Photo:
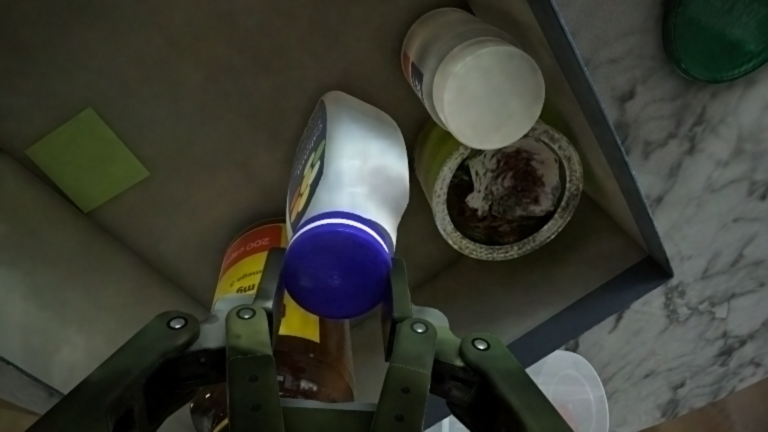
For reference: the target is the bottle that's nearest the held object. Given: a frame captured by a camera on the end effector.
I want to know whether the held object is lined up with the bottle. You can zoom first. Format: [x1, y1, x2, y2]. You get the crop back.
[230, 170, 430, 370]
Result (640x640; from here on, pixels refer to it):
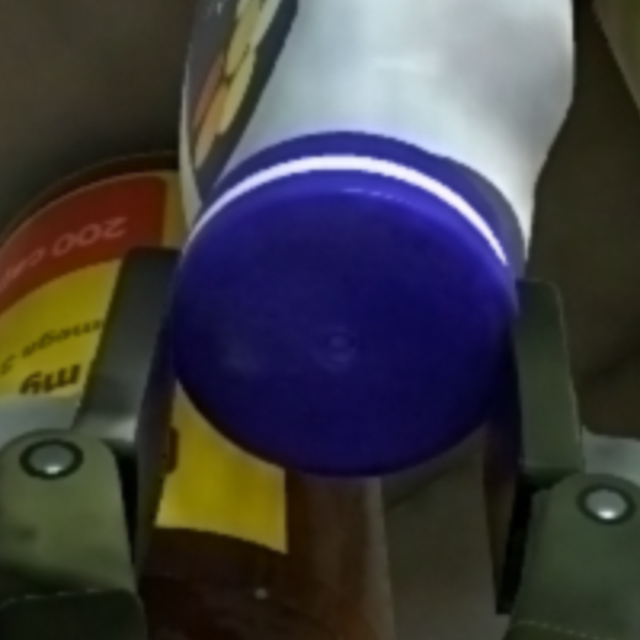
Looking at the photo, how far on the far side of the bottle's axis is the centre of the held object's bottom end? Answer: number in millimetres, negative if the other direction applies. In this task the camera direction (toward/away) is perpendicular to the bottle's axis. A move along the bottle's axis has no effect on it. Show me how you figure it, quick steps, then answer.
Leading end at (350,276), bottle at (396,265)
Gap along the axis ≈ 4.3 mm
Pushed straight on, it lands at (348,257)
Its miss has a component of 14.2 px toward the camera
Scale that way ≈ 6.76 px/mm
Offset = 14.2 / 6.76 = 2.1 mm
Final answer: -2.1
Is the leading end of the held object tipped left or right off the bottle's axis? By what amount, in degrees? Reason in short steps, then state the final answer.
Leading end at (350,276)
10 mm back along its center line: (344,321)
If it were straight, that would be at (354,322)
The difference has a component of 10.0 px left
At about 8.59 px/mm, that's 10.0 / 8.59 = 1.2 mm
Its back end leans asin(1.2 / 10) = 7° that way, so its leading end points right
Final answer: Right, 7°
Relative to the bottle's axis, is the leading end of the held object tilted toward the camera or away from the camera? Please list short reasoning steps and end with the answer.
Leading end at (350,276)
10 mm back along its center line: (344,321)
If it were straight, that would be at (354,322)
The difference has a component of 2.3 px toward the camera
At about 7.08 px/mm, that's 2.3 / 7.08 = 0.3 mm
Its back end leans asin(0.3 / 10) = 2° that way, so its leading end points away from the camera
Final answer: Away
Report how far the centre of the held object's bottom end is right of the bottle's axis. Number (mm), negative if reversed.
-5.9
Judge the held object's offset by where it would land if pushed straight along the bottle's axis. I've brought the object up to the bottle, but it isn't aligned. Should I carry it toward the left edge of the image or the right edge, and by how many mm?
The right edge, 5.9 mm
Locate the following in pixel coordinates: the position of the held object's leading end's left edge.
(187,286)
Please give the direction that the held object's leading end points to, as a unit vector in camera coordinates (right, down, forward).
[-0.01, -0.46, 0.89]
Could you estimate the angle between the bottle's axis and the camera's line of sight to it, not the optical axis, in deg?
33°
